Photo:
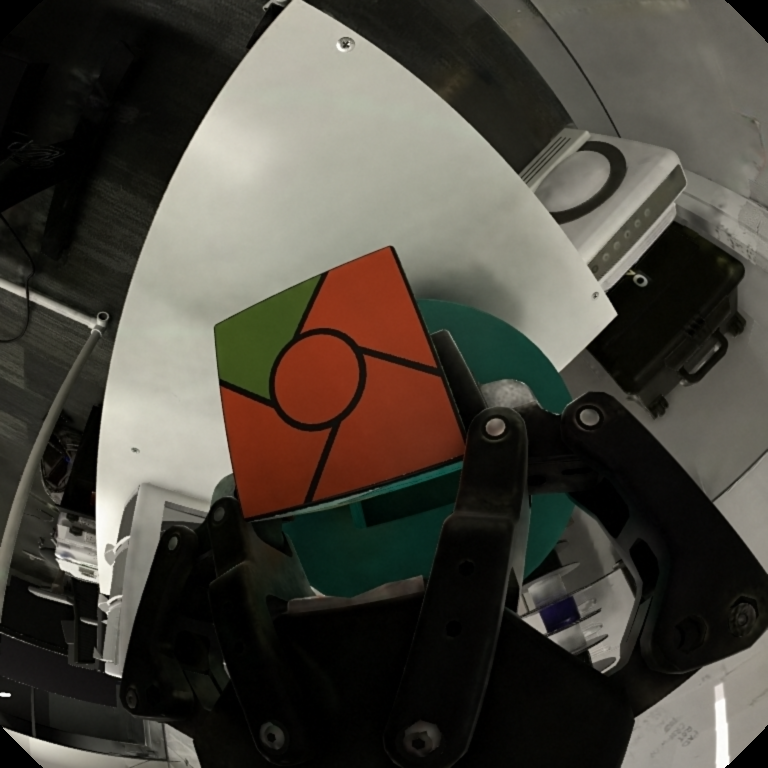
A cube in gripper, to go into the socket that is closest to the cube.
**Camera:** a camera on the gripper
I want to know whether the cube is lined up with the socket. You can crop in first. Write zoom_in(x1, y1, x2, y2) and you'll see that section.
zoom_in(140, 190, 530, 580)
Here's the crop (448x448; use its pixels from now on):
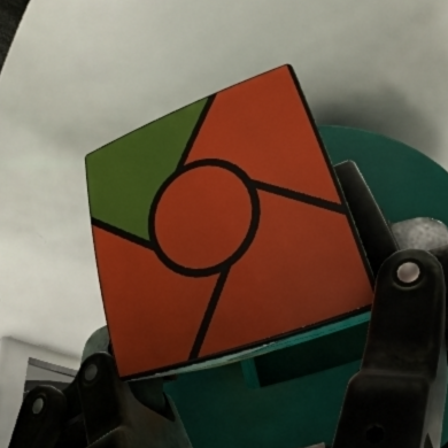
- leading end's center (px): (271, 262)
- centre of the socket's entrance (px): (312, 282)
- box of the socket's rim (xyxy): [212, 188, 424, 390]
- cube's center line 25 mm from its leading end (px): (248, 247)
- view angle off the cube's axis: 18 degrees
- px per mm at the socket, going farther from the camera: 2.7
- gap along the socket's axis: 10.7 mm
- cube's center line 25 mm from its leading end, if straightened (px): (259, 229)
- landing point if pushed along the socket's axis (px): (275, 273)
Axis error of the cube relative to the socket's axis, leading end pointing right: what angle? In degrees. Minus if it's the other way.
9
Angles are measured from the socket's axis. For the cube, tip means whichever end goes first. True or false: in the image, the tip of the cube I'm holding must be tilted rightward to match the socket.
False
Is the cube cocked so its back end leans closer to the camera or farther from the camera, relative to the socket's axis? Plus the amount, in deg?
10 degrees closer
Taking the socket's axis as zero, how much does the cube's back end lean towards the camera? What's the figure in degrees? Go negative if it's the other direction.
10
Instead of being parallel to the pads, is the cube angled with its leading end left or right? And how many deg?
2 degrees left
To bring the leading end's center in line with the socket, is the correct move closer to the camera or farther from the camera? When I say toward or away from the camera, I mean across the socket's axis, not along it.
closer
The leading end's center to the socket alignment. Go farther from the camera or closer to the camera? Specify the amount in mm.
7.2 mm closer
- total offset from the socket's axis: 13.8 mm
